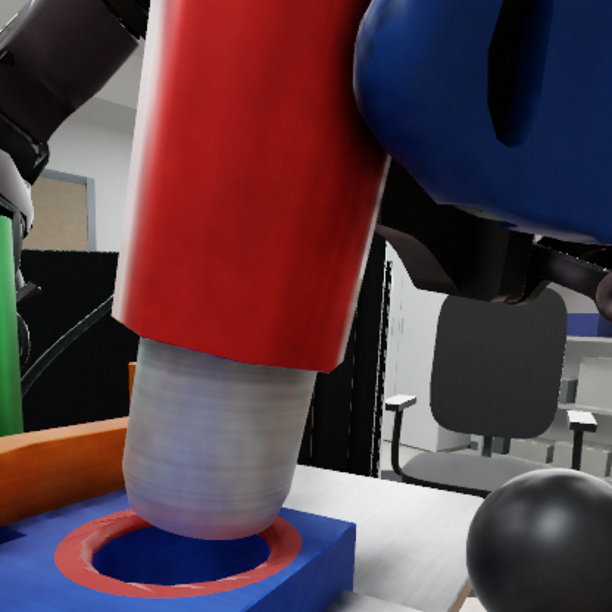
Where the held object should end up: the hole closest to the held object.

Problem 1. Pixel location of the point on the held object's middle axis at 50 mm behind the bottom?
(274, 122)
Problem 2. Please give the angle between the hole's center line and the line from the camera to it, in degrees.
68°
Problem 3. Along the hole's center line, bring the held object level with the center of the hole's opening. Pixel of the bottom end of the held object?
(203, 538)
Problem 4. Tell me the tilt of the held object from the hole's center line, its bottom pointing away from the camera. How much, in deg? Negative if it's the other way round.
7
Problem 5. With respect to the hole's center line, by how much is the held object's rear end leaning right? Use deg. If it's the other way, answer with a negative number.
9
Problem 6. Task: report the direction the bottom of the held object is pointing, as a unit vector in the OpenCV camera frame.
[-0.22, 0.94, 0.24]
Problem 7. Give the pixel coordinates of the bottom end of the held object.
(203, 504)
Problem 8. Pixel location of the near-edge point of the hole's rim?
(182, 582)
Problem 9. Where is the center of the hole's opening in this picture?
(184, 539)
